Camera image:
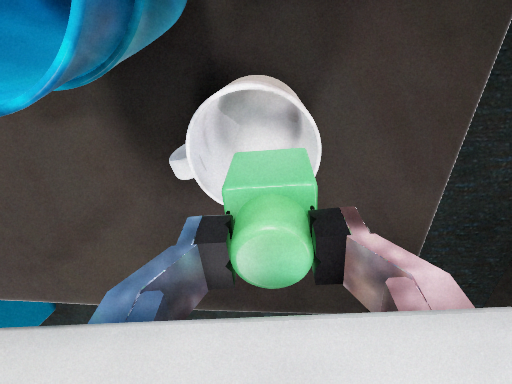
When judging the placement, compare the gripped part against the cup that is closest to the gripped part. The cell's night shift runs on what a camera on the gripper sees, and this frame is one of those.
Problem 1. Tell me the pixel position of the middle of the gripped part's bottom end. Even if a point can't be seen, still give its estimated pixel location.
(272, 182)
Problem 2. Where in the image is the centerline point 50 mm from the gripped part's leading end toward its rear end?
(271, 254)
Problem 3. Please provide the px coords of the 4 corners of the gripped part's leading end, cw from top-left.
(233, 151), (306, 146), (307, 210), (241, 213)
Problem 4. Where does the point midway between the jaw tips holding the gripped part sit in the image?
(270, 229)
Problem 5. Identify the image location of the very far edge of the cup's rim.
(248, 208)
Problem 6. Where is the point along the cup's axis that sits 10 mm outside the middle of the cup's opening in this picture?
(250, 166)
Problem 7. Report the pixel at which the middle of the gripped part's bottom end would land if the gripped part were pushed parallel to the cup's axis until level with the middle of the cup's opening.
(272, 173)
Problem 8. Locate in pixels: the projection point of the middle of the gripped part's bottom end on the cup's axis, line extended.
(250, 164)
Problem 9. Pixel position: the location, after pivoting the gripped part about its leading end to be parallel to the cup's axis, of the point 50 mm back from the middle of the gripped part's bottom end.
(269, 264)
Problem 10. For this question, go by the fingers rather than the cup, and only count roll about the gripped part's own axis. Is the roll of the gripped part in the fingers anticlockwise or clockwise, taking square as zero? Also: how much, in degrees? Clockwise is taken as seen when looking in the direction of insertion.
0 degrees
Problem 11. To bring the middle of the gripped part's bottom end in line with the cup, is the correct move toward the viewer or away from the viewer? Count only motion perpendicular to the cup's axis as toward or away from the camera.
Toward
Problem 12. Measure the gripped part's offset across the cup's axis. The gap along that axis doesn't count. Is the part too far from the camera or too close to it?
Too far from the camera, by 8 mm.
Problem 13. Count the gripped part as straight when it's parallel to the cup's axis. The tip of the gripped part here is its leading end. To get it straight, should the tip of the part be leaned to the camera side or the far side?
Lean it 5° to the camera side.
